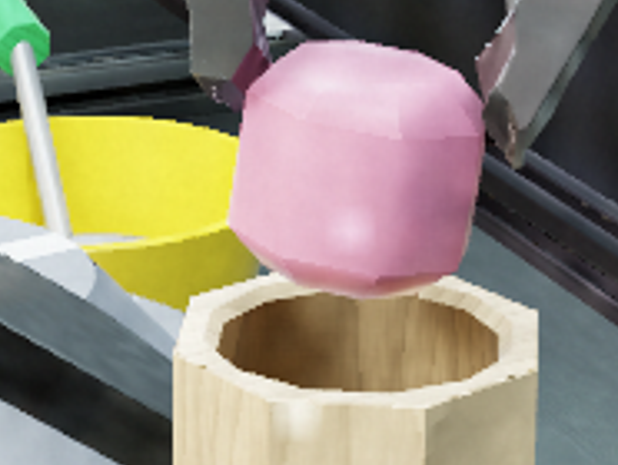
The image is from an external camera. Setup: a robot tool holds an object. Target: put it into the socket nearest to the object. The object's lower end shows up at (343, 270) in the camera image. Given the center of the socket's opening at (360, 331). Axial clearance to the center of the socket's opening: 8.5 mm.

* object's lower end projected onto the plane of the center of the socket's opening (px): (342, 338)

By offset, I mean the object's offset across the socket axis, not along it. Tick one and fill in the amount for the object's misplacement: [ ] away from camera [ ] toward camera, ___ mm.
Toward camera, 2 mm

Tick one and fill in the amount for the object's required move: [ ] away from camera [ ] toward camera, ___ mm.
Away from camera, 2 mm
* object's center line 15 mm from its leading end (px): (362, 147)

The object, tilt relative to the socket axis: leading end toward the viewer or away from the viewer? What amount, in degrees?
3° toward

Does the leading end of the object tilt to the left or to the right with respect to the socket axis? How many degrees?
8° left
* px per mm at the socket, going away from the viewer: 3.3
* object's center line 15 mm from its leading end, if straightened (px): (344, 147)
